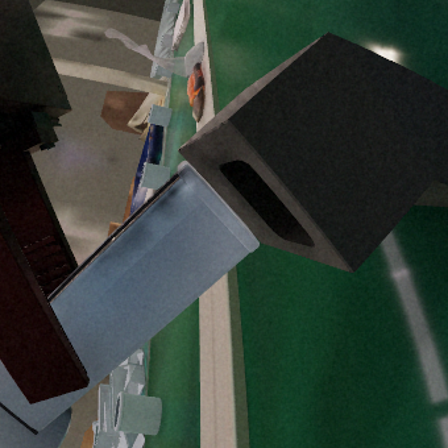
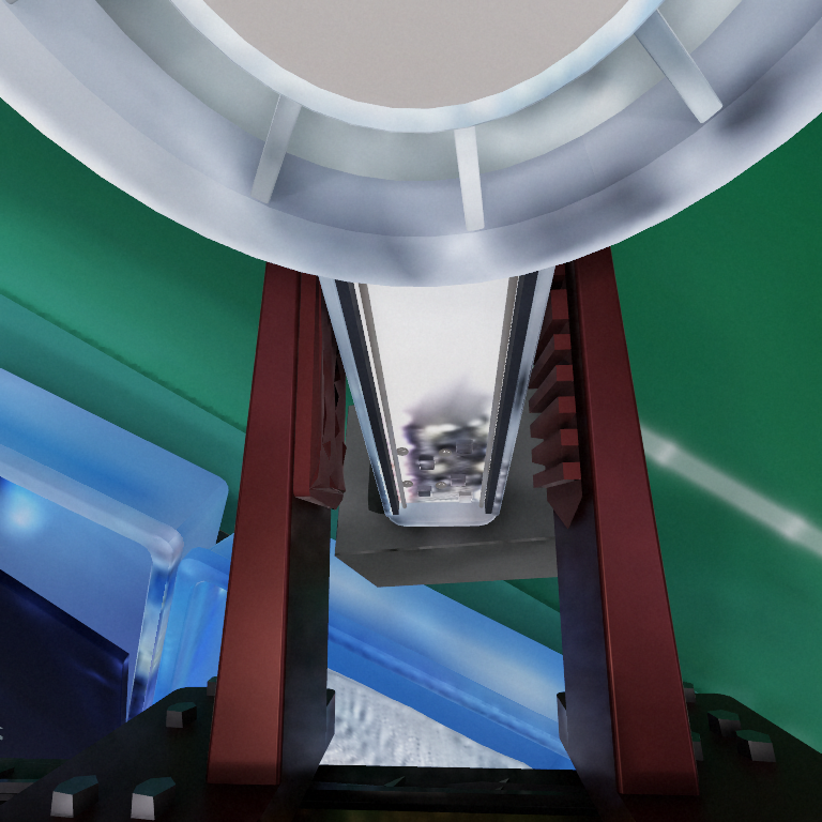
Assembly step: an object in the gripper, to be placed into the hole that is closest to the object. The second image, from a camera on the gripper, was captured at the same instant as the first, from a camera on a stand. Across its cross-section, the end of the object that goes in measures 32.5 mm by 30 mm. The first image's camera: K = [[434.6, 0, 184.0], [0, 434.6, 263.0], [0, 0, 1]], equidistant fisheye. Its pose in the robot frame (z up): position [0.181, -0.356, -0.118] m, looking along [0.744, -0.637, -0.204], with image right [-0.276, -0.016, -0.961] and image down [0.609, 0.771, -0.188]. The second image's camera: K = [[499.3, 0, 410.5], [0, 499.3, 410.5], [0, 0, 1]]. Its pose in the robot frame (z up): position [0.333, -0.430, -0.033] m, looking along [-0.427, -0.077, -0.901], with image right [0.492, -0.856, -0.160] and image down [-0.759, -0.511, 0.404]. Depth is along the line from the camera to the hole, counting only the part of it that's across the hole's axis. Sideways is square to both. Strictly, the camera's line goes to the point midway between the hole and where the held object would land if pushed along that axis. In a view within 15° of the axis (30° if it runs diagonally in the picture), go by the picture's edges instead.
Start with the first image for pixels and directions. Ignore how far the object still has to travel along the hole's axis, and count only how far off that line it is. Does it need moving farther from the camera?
No.
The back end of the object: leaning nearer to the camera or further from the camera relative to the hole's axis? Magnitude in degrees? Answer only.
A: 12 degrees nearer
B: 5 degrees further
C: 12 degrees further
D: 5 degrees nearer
C
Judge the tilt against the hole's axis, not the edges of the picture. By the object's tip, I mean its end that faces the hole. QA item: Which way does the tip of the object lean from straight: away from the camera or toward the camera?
The tip leans 12° toward the camera.
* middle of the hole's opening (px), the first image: (264, 203)
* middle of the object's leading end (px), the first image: (221, 199)
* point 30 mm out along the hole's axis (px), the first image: (192, 274)
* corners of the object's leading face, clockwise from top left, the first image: (184, 158), (247, 226), (264, 248), (187, 164)
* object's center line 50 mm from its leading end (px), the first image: (109, 302)
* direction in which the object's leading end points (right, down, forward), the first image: [0.73, -0.66, -0.19]
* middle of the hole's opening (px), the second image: (417, 459)
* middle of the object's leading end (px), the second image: (441, 471)
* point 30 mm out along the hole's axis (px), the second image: (386, 406)
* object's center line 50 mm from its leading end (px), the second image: (437, 356)
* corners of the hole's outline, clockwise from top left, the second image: (372, 419), (464, 406), (470, 506), (366, 515)
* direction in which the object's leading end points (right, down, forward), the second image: [0.06, 0.55, 0.83]
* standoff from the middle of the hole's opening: 7.2 mm
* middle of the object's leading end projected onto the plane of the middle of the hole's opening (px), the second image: (446, 481)
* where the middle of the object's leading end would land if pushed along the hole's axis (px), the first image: (237, 183)
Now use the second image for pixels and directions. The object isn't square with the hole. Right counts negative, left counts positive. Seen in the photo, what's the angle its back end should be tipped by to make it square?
11°
